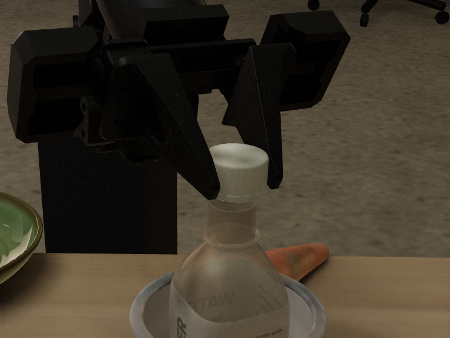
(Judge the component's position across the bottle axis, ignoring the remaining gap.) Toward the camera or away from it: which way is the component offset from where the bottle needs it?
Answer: Away
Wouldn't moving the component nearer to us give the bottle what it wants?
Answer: Yes
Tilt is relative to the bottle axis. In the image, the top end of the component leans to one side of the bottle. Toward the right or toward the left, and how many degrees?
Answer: Toward the right, 1.6°
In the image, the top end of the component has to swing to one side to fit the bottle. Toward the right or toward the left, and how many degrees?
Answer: Toward the left, 1.6°
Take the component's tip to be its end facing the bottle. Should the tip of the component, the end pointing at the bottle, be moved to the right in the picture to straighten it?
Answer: Yes
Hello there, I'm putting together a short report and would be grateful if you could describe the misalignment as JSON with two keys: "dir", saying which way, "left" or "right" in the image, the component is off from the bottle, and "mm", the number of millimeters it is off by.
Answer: {"dir": "right", "mm": 1.2}
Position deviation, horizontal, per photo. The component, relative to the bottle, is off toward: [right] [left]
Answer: Right
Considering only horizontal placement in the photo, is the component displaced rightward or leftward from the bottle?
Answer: It's displaced rightward.
